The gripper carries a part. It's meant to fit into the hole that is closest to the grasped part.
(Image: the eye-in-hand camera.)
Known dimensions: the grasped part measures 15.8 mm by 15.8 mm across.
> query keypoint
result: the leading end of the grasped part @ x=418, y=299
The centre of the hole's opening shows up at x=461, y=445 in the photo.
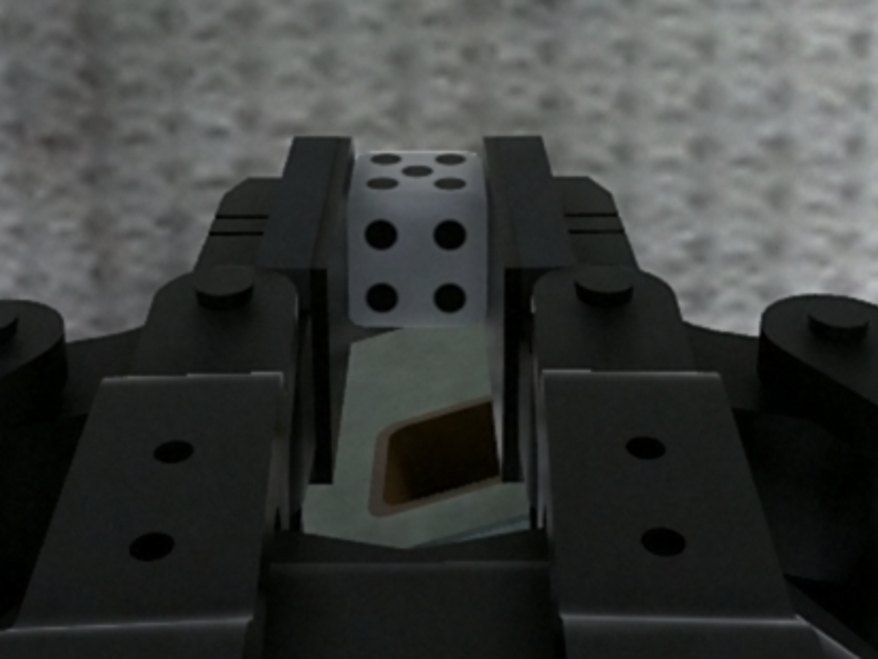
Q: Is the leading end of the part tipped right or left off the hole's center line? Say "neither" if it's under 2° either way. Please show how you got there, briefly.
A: Leading end at x=418, y=299
10 mm back along its center line: x=417, y=219
If it were straight, that would be at x=391, y=220
The difference has a component of 25.1 px right
At about 8.82 px/mm, that's 25.1 / 8.82 = 2.8 mm
Its rear end leans asin(2.8 / 10) = 16° that way, so its leading end points left
So: Left
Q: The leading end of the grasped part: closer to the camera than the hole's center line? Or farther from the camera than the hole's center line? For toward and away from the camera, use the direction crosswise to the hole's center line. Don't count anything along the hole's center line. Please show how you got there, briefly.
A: Leading end at x=418, y=299, hole at x=461, y=445
Gap along the axis ≈ 22.7 mm
Pushed straight in, it lands at x=476, y=475
Its miss has a component of 33.2 px closer to the camera
Scale that way ≈ 3.93 px/mm
Offset = 33.2 / 3.93 = 8.4 mm
So: Closer
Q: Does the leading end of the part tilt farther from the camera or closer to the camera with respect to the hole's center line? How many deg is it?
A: Farther, 8°
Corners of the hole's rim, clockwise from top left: x=389, y=430, x=532, y=388, x=542, y=463, x=381, y=510
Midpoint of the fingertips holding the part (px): x=418, y=239
